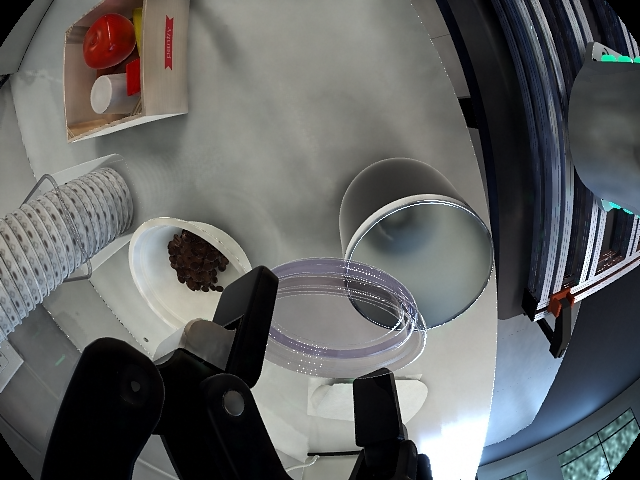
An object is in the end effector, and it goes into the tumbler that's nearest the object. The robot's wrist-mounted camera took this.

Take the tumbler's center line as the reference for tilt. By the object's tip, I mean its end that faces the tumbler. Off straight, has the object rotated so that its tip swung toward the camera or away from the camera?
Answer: Toward the camera

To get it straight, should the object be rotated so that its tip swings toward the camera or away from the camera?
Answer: Away from the camera

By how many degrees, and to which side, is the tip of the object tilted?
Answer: 4.2° to the right

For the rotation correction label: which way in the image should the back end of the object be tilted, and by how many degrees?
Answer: Right, 4.2°
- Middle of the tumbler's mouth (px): [423, 276]
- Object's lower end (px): [332, 312]
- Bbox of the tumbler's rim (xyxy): [347, 204, 491, 329]
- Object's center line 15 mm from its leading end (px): [328, 343]
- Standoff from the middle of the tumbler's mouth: 18.7 mm
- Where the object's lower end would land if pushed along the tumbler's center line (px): [335, 287]
